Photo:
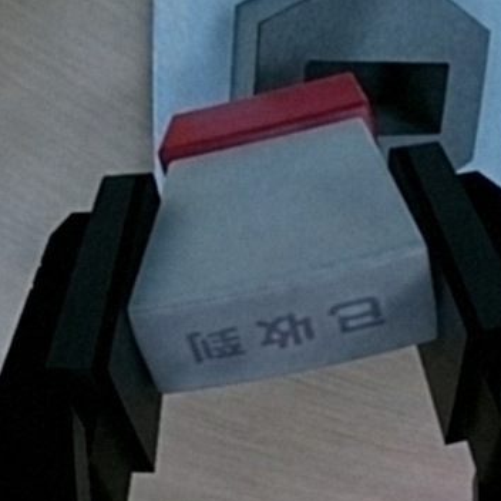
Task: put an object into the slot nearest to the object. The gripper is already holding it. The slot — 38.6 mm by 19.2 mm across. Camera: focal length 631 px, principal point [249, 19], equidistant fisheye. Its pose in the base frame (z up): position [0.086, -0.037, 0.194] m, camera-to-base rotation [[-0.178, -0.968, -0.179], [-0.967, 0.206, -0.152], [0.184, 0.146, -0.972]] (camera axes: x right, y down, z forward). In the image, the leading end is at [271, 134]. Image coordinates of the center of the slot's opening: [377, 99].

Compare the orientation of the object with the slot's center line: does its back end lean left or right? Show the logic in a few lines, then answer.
Leading end at [271, 134]
50 mm back along its center line: [280, 264]
If it were straight, that would be at [351, 251]
The difference has a component of 69.5 px left
At about 7.31 px/mm, that's 69.5 / 7.31 = 9.5 mm
Its back end leans asin(9.5 / 50) = 11° that way, so its leading end points right
Final answer: left
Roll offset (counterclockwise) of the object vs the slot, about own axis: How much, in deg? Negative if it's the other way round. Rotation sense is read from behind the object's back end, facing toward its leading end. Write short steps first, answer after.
Across its leading end, its midline runs from [182, 155] to [360, 112]
Matched to the slot, that would run from [179, 128] to [361, 139]
So it's rolled about 18° counterclockwise
Final answer: +18
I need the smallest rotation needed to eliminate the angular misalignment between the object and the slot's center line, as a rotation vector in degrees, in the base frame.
[11, -1, 0]
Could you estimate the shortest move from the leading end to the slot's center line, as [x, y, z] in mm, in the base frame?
[-5.5, -30.8, 0.0]
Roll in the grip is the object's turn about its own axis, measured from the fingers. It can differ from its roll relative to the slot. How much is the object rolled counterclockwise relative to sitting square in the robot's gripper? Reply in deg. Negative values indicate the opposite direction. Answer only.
+8
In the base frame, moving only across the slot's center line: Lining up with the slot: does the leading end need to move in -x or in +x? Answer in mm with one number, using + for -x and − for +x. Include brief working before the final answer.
Move right ≈ 31.2 mm, along [-0.18, -0.98, 0.00]
Move down in the image ≈ -0.2 mm, along [-0.98, 0.18, 0.00]
x: 31.2 × -0.18 + -0.2 × -0.98 = -5.4 mm
Final answer: +5.4
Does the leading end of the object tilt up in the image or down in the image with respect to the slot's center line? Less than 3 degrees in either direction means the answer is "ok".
ok
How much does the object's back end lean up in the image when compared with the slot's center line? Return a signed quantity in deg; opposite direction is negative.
-1
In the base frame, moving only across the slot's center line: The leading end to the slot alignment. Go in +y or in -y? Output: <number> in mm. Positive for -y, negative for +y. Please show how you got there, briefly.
Move right ≈ 31.2 mm, along [-0.18, -0.98, 0.00]
Move down in the image ≈ -0.2 mm, along [-0.98, 0.18, 0.00]
y: 31.2 × -0.98 + -0.2 × 0.18 = -30.6 mm
Final answer: +30.6
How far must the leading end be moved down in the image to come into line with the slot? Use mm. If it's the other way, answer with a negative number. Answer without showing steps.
-0.2
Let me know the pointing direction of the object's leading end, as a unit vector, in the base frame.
[-0.01, -0.19, -0.98]
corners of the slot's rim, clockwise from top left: [305, 60], [449, 62], [440, 134], [298, 137]
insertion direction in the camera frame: [-0.18, -0.15, 0.97]
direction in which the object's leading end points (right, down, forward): [0.01, -0.17, 0.99]
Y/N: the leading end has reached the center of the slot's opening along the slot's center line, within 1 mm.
no
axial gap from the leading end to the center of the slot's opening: 19.7 mm
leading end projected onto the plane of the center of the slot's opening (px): [252, 108]
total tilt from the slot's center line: 11 degrees
